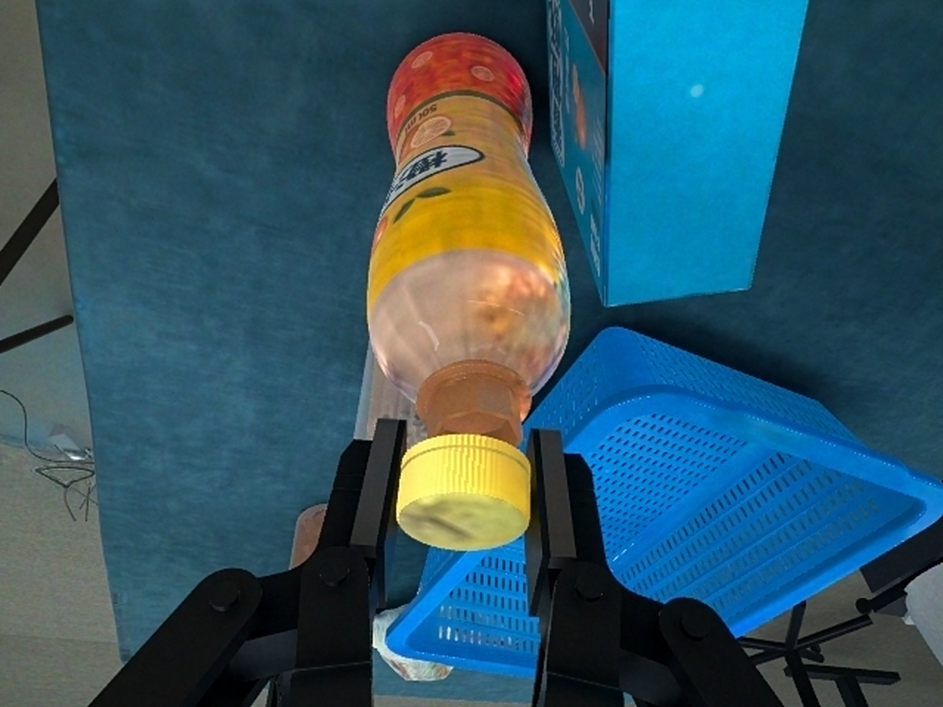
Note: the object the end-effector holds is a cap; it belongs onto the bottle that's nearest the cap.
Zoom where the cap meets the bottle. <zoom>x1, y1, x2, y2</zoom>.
<zoom>320, 290, 590, 560</zoom>
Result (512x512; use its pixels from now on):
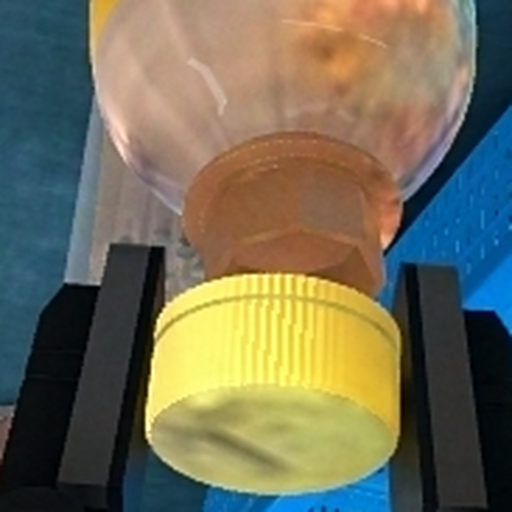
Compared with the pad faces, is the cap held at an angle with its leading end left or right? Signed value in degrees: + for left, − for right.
0.6
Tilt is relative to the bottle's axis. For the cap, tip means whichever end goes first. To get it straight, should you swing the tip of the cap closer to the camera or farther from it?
farther
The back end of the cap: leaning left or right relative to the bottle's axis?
Left
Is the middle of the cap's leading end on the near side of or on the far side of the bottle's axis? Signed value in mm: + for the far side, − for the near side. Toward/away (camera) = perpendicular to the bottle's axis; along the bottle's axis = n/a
-9
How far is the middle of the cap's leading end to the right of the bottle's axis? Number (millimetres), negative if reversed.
-3
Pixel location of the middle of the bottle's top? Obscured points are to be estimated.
[296, 284]
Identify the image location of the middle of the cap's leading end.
[277, 339]
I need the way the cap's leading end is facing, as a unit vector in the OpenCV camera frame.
[0.03, -0.76, 0.64]
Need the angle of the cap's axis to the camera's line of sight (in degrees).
59.9
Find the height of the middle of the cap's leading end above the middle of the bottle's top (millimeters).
16
